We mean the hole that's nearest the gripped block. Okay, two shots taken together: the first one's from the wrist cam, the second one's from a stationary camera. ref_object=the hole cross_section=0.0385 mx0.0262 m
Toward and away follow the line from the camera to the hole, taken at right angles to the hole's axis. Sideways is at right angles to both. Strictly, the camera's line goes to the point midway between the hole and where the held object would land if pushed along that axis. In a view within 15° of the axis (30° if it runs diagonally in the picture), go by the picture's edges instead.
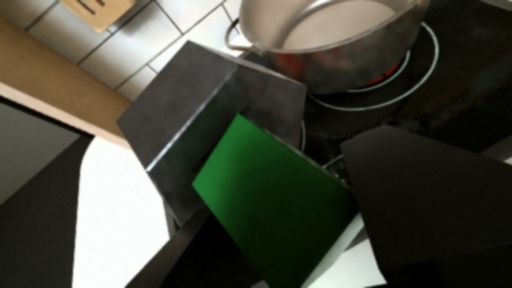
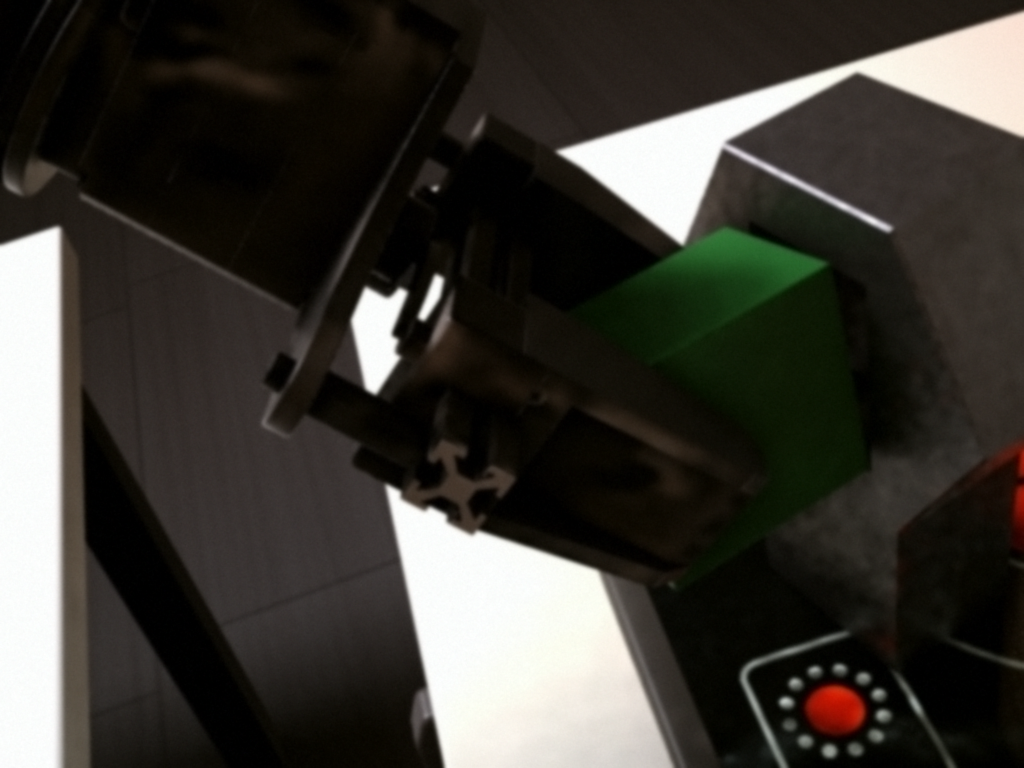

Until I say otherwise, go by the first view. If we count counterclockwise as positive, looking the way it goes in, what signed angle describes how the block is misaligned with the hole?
10.9°
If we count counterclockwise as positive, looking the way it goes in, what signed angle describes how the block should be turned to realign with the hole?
-10.9°
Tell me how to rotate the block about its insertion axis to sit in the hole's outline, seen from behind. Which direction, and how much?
Clockwise, 10.9 degrees
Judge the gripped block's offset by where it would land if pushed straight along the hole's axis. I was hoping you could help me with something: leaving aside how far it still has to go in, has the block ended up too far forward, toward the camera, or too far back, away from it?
forward
